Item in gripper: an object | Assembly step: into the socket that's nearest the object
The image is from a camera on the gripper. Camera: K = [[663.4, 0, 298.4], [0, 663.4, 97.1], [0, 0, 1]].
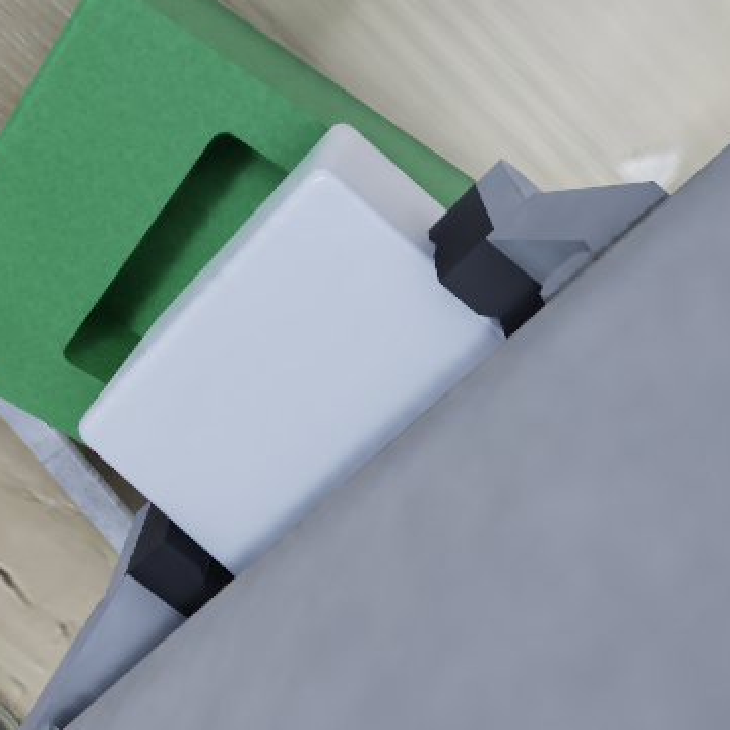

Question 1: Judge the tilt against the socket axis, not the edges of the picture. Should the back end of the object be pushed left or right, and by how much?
Right, 8°

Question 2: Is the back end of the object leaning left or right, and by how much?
Left, 8°

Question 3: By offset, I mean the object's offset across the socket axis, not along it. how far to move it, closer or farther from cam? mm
farther, 4 mm

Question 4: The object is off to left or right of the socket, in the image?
Right

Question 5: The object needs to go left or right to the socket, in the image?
Left

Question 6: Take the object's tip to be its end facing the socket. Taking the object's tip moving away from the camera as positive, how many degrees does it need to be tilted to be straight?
-5°

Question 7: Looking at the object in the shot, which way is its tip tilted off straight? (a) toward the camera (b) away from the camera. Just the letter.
b

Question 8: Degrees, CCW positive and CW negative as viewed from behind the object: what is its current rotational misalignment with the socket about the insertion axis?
-5°

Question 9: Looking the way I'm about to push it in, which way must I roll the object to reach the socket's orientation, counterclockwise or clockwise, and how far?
Counterclockwise, 5°.
